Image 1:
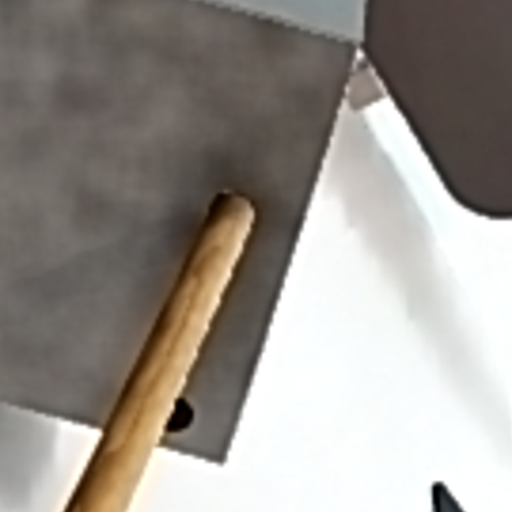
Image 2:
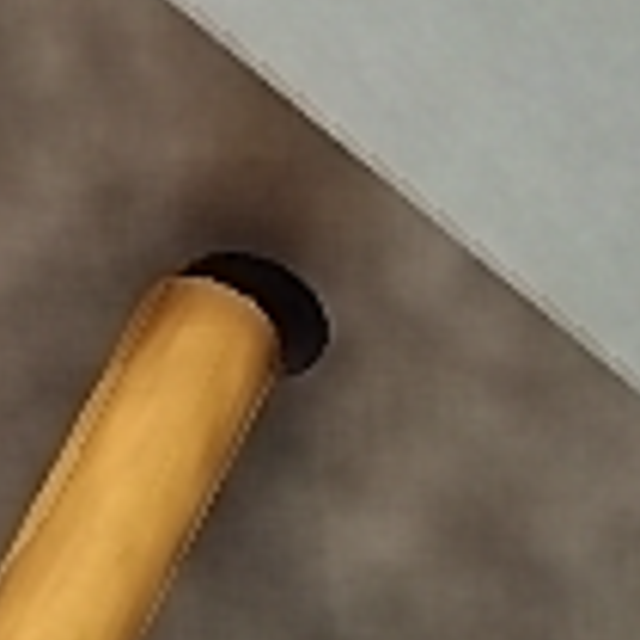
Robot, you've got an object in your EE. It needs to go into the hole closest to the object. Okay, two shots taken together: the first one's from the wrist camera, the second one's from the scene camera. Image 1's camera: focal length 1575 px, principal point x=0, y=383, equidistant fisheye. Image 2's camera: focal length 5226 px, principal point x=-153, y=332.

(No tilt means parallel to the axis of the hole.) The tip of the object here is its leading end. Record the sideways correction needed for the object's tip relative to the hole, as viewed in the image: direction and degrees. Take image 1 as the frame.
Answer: Left, 5°
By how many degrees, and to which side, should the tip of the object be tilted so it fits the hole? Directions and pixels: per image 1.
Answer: 5° to the left
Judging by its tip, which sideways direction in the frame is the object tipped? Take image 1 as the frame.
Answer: Right
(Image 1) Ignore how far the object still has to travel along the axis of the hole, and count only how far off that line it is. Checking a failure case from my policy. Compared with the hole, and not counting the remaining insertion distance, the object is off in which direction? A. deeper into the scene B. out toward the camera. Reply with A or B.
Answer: B
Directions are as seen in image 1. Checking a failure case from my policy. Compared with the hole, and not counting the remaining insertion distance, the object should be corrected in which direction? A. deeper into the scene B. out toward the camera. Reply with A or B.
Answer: A
